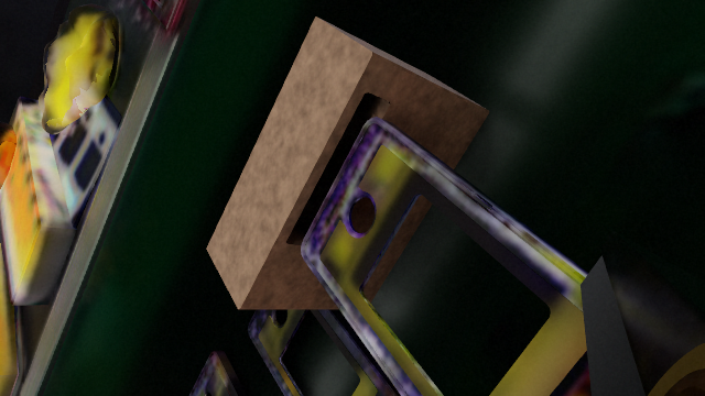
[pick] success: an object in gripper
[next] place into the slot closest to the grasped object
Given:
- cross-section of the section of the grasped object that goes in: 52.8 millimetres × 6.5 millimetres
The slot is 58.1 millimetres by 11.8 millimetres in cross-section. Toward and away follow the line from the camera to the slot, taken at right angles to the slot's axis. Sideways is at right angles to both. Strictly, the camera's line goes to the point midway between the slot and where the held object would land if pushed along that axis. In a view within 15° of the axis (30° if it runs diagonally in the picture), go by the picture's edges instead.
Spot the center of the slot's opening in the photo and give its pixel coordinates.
(336, 175)

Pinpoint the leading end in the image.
(338, 186)

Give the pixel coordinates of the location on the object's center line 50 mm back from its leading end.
(434, 288)

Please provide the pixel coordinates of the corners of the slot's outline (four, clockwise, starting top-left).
(365, 91), (391, 102), (311, 246), (285, 243)

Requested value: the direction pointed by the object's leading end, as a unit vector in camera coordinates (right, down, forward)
[-0.51, -0.53, 0.68]

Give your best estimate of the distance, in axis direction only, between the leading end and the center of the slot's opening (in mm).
6 mm

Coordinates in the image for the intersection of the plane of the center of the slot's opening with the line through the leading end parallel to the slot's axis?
(329, 176)

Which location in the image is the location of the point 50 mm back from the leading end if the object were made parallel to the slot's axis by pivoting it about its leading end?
(436, 288)

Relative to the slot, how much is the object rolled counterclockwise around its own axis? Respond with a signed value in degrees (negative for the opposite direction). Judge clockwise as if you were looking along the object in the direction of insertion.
1

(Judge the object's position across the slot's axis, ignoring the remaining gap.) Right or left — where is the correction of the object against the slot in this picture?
Right

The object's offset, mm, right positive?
-2 mm

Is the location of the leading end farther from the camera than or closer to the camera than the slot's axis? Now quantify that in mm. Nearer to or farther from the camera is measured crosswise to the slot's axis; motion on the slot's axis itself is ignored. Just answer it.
closer, 2 mm

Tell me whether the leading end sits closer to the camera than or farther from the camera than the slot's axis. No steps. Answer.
closer

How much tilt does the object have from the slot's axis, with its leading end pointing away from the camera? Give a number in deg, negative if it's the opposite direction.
1

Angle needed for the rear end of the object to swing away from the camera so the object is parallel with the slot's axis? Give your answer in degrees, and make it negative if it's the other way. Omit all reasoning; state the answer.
1
